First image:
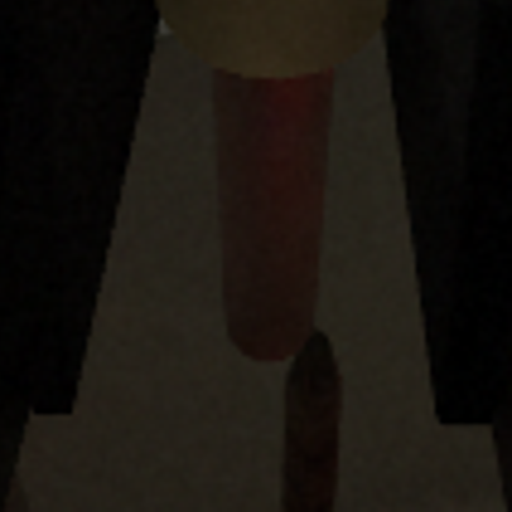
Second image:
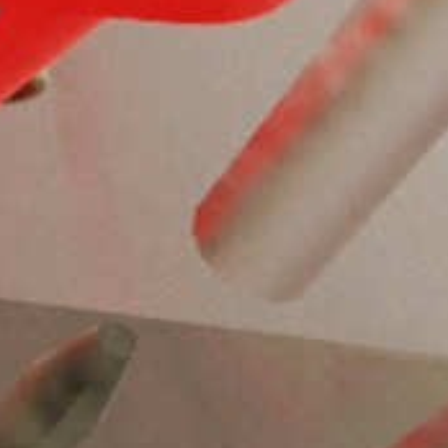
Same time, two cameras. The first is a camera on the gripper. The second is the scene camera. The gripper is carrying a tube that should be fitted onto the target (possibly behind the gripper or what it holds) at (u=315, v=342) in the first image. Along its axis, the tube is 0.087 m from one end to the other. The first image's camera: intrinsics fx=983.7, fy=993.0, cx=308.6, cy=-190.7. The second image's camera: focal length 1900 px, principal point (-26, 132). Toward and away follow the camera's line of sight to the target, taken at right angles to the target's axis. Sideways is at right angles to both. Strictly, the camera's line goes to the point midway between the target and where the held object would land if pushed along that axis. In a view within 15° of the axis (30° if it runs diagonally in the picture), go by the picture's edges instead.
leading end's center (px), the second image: (253, 246)
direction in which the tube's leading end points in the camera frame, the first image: [-0.03, 0.77, 0.63]
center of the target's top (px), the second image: (117, 339)
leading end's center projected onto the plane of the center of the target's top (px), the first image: (270, 368)
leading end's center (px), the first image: (270, 313)
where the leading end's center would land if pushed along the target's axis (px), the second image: (178, 323)
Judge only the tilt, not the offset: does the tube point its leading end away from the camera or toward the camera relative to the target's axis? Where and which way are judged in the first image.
away
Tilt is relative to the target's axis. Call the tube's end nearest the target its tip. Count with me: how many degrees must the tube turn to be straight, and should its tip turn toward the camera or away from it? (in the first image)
5 degrees, toward the camera.
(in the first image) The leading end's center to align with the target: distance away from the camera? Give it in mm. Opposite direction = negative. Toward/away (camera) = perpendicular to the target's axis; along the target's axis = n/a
3.7
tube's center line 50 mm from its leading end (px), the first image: (273, 85)
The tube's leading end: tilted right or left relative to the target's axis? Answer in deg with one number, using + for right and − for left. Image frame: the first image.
-1
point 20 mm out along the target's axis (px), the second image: (223, 226)
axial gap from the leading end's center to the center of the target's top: 14.1 mm
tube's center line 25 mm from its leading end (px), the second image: (404, 62)
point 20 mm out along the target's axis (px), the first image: (319, 262)
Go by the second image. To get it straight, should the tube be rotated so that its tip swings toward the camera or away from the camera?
Away from the camera
